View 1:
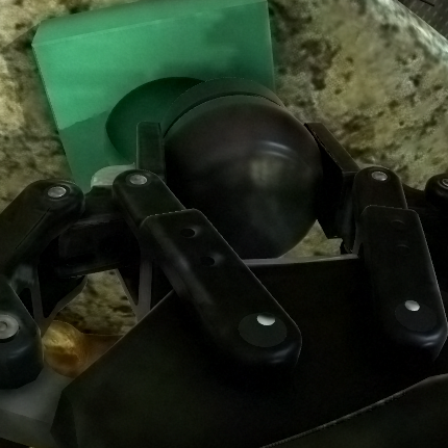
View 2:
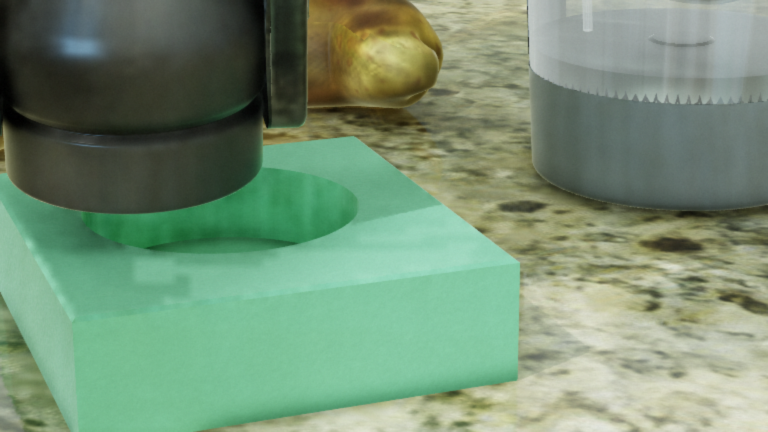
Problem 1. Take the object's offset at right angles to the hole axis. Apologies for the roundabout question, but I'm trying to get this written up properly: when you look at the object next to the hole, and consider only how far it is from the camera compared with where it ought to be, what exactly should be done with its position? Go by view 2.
Move it farther from the camera
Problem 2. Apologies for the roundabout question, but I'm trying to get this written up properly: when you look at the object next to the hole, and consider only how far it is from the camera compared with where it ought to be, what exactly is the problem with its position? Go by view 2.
It's too close to the camera
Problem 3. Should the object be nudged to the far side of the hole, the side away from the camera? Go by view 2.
Yes
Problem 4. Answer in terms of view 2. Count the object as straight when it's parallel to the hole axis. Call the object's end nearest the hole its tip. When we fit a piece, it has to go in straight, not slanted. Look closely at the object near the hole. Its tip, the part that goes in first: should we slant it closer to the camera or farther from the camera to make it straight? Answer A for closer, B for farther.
A
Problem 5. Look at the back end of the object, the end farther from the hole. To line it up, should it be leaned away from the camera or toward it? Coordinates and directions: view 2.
Away
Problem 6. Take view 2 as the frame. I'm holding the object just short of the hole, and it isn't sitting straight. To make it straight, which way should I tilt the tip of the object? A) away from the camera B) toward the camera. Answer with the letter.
B
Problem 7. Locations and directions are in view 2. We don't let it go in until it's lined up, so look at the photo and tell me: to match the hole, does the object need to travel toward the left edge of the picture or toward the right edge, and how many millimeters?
Toward the right edge, 16 mm
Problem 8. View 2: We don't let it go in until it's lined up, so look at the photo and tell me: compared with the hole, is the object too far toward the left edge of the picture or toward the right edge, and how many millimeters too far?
Toward the left edge, 16 mm
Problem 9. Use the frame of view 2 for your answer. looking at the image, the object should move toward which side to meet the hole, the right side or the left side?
the right side
